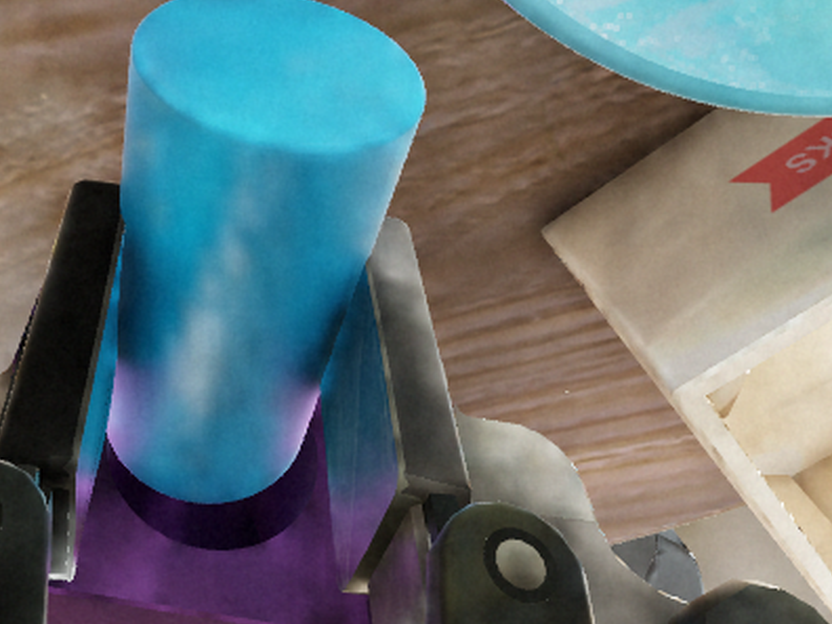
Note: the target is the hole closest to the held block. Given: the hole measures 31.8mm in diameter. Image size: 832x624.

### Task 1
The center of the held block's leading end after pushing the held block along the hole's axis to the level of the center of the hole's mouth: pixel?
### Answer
(200, 429)
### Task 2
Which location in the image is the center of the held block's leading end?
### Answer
(205, 412)
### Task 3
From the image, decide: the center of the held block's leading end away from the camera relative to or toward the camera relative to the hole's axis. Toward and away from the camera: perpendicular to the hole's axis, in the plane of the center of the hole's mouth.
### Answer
Away
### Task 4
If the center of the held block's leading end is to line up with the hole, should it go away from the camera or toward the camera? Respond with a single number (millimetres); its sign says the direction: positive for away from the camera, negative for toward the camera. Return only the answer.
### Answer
-1.5
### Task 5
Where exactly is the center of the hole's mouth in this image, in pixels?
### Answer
(215, 444)
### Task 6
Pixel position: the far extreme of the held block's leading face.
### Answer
(232, 339)
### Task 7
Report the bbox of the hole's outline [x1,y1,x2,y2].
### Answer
[106, 357, 318, 549]
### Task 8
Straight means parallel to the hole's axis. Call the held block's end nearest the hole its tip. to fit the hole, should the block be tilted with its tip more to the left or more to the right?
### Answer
left
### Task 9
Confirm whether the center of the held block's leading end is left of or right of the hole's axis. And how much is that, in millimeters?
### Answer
2.9 mm left
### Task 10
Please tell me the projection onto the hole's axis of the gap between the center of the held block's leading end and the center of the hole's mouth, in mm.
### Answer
4.5
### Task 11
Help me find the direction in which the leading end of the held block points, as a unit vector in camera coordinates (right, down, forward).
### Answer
[-0.18, 0.74, 0.64]
